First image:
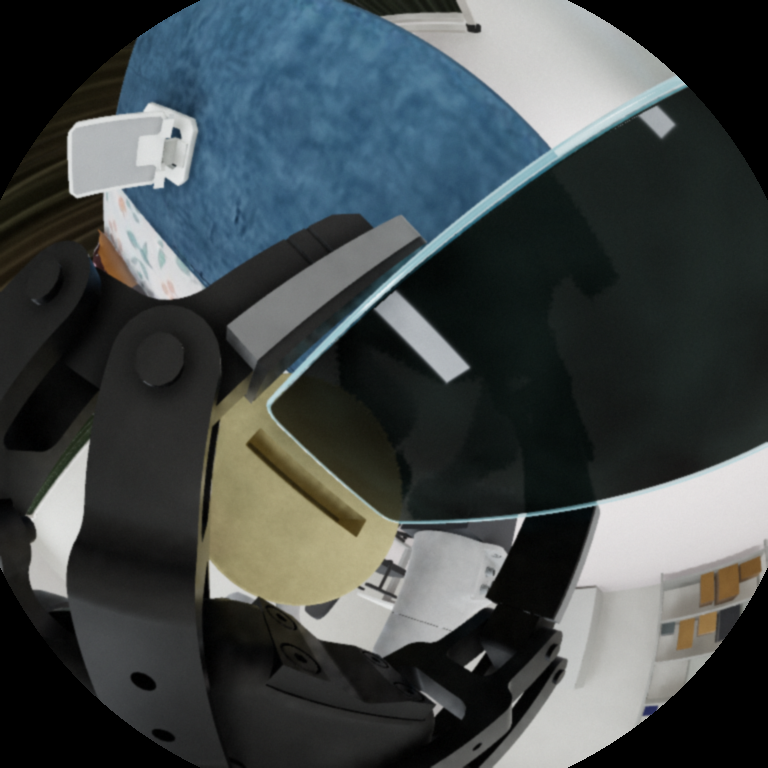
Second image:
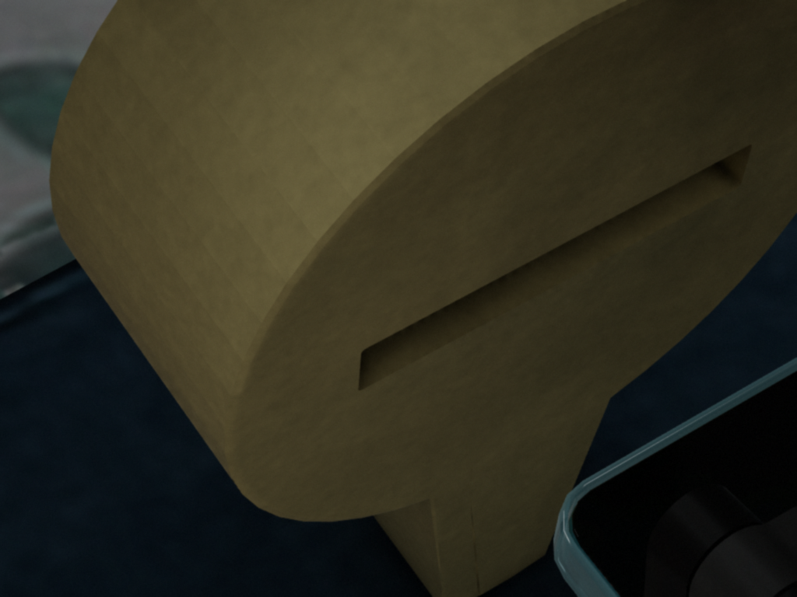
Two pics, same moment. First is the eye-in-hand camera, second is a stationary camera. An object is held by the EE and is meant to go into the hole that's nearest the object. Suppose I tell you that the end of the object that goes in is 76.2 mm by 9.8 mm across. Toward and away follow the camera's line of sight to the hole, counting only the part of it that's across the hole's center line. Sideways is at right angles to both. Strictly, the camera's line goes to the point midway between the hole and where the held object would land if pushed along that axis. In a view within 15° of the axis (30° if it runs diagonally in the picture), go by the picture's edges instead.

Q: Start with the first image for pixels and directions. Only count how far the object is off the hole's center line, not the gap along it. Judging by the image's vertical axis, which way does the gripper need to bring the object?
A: Down
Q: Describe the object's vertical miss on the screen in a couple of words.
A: Too far up
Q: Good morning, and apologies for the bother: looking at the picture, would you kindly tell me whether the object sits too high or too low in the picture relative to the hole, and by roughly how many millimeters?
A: Too high, by 8.1 mm
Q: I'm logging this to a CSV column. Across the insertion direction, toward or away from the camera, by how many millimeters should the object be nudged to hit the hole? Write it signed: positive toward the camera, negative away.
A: -2.3
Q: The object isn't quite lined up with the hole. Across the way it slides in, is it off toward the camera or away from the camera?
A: toward
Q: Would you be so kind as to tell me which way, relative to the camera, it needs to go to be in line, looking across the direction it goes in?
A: Away from the camera
